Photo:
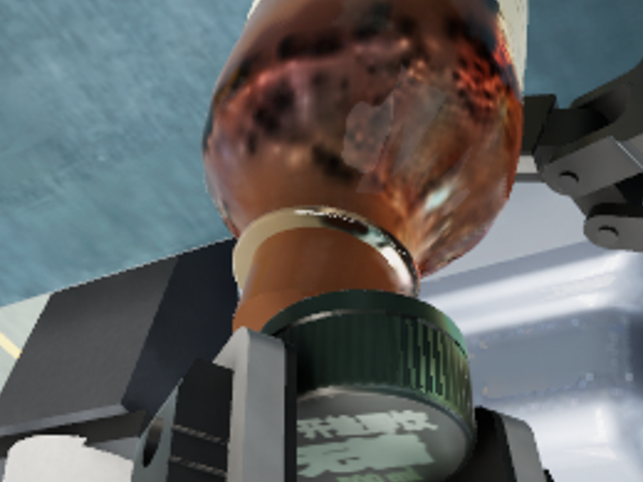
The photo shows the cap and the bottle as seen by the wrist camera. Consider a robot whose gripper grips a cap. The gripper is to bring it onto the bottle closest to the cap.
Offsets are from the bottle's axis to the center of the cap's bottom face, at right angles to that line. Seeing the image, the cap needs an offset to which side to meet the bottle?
The left
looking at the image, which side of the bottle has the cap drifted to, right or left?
right
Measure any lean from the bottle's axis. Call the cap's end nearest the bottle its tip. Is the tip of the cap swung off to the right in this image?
No.
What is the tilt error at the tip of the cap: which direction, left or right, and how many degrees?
Left, 10°
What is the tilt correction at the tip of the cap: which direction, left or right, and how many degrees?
Right, 10°
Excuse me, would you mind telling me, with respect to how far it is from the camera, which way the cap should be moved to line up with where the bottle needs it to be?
Farther from the camera
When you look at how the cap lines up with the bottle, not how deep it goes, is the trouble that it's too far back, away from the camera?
No
